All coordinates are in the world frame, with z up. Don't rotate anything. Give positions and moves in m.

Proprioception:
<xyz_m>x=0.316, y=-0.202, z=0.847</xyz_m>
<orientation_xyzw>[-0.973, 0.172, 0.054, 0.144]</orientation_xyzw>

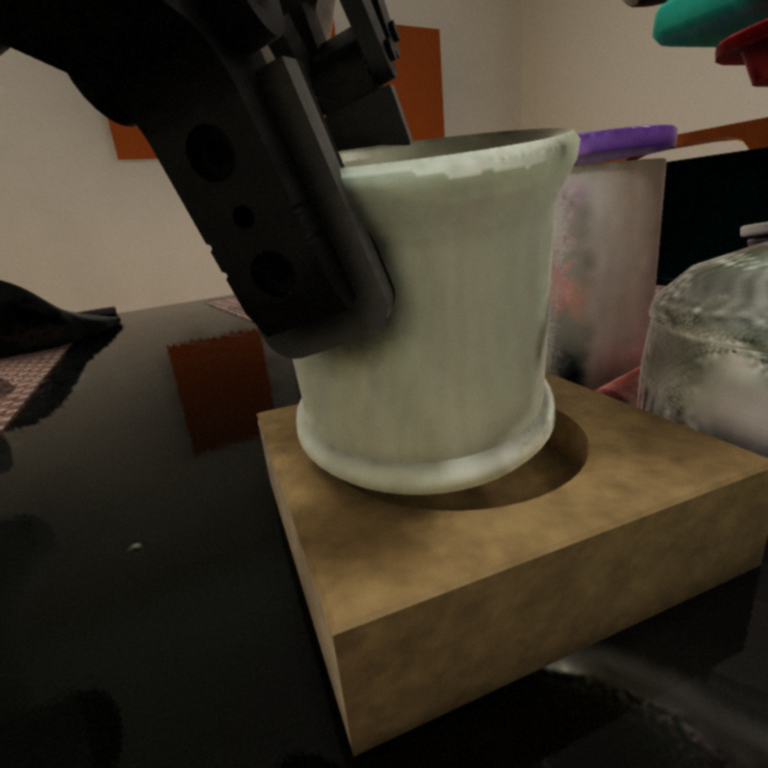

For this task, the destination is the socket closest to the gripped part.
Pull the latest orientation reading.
[-0.973, 0.172, 0.054, 0.144]

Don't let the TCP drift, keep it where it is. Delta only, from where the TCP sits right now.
x=0.000, y=0.000, z=0.000

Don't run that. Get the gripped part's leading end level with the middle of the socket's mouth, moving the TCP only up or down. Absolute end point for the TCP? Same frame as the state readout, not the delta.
x=0.316, y=-0.202, z=0.840
